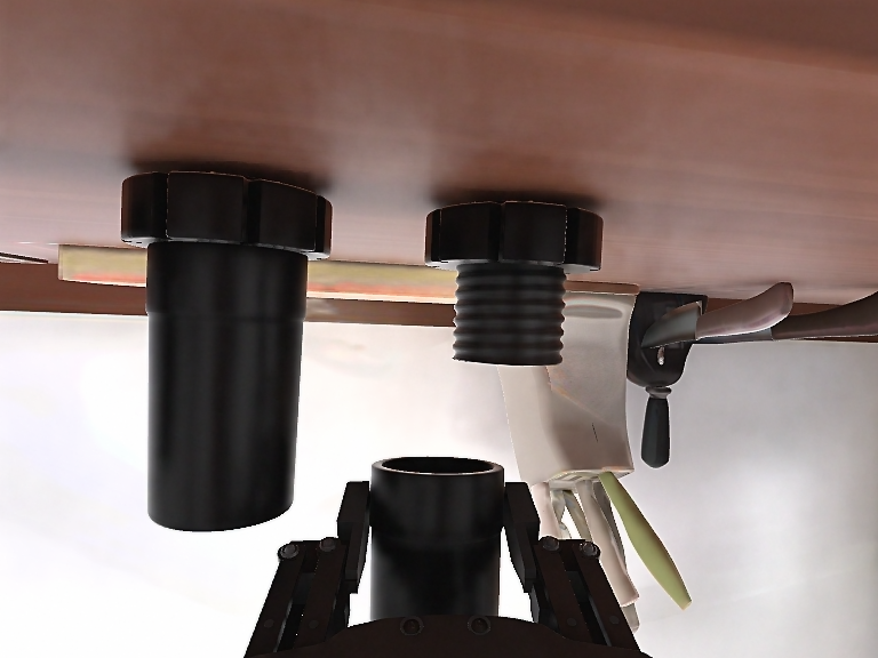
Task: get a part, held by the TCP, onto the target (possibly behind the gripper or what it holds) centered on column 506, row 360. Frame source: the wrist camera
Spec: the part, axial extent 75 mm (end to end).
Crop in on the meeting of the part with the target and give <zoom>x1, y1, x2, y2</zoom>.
<zoom>240, 278, 620, 658</zoom>
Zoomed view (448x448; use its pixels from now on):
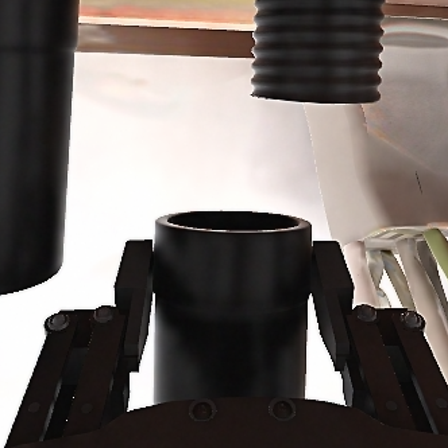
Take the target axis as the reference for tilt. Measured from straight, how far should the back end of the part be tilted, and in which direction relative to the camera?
8°, away from the camera
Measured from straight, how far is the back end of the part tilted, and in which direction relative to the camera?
8°, toward the camera
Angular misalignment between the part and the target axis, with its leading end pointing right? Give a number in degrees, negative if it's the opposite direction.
-2
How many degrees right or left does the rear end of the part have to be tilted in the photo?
2° left.
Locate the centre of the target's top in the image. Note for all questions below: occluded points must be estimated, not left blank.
(314, 97)
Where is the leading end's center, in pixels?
(233, 220)
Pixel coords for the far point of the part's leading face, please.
(238, 210)
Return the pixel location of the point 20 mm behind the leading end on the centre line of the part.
(231, 294)
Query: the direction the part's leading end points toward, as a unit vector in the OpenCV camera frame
[0.02, -0.99, 0.10]
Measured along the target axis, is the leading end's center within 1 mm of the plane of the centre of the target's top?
no
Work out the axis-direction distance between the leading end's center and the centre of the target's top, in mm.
35.0
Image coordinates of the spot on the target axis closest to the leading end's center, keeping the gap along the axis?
(308, 223)
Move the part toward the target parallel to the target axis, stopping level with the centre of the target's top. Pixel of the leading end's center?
(238, 94)
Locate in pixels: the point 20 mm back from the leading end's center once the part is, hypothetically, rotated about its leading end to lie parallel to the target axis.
(230, 291)
